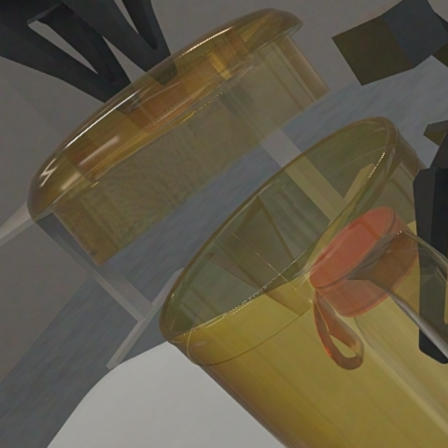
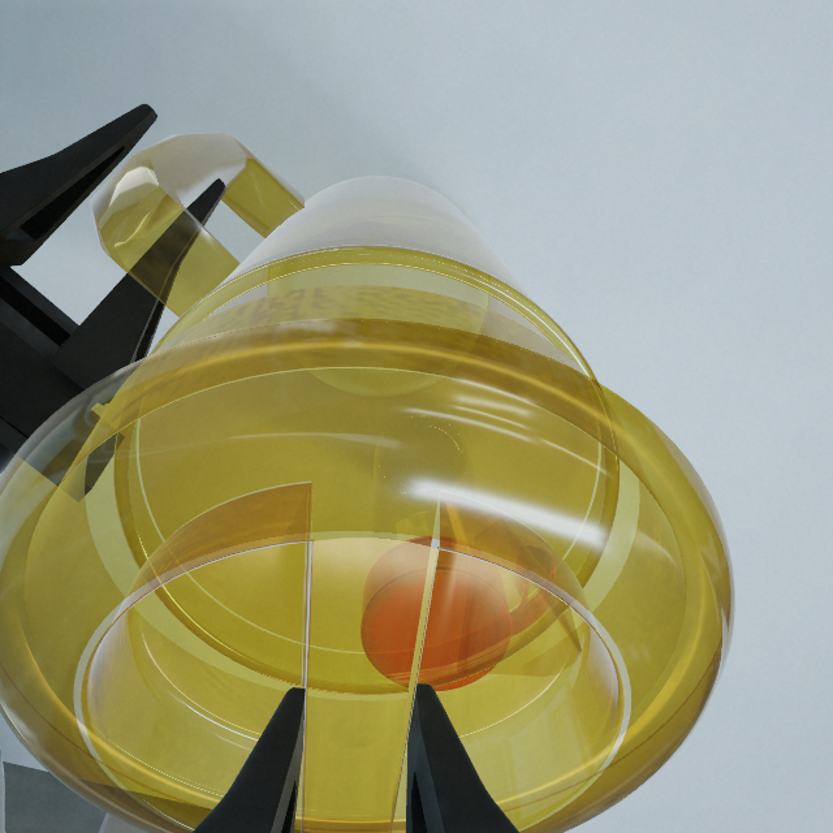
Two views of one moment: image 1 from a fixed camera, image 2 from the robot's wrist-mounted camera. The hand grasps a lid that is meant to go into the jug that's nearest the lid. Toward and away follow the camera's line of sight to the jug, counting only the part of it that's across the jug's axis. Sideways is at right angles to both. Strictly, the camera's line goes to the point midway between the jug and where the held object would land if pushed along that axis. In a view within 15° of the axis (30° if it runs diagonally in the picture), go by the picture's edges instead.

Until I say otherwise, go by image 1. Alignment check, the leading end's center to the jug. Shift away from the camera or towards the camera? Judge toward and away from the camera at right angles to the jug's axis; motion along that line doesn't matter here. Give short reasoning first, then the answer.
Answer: Image 1: leading end at [217, 175], jug at [274, 219]
Image 2: leading end at [366, 535], jug at [369, 503]
Let g be the gap along the axis, d the offset away from image 1's camera, and s the offset to the right in image 1
s ≈ -5.4 mm
In image 1 it looks 33.0 mm out along the axis: 0.97 g + 0.25 d = 33.0
In image 2 it looks 8.0 mm out along the axis: 0.5 g + 0.76 d + 0.42 s = 8.0
Solving: g = 36.8 mm, d = -10.7 mm
Answer: away

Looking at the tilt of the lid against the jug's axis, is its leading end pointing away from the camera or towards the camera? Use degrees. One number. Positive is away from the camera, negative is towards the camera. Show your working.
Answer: If it were straight, the lid would be seen about 79° from end-on
It's seen about 89° from end-on
Its tail end leans 89 - 79 = 10° away from the camera, so its leading end points towards the camera
Answer: -10

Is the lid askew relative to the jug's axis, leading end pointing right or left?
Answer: left
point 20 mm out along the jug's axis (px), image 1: [246, 189]
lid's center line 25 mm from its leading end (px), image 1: [184, 133]
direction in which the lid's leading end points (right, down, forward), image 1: [0.60, 0.79, 0.09]
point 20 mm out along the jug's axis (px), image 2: [368, 540]
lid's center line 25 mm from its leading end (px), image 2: [362, 616]
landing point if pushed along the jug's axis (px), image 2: [370, 466]
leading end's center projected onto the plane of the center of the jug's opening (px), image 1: [269, 231]
